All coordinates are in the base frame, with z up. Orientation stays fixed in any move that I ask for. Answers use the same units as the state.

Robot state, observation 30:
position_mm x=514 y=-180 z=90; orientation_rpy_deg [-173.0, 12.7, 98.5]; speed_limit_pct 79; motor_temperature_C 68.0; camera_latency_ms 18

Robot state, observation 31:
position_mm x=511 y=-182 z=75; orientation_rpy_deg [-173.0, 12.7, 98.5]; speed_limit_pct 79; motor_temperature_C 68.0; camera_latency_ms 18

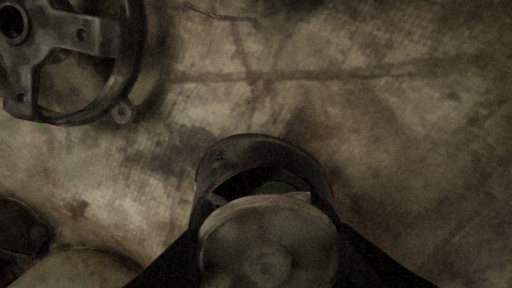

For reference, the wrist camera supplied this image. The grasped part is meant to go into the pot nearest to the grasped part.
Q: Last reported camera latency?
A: 18 ms
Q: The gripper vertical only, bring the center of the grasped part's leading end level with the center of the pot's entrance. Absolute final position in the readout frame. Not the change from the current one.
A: x=511 y=-182 z=39
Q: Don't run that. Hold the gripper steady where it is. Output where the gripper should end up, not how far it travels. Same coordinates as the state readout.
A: x=511 y=-182 z=75
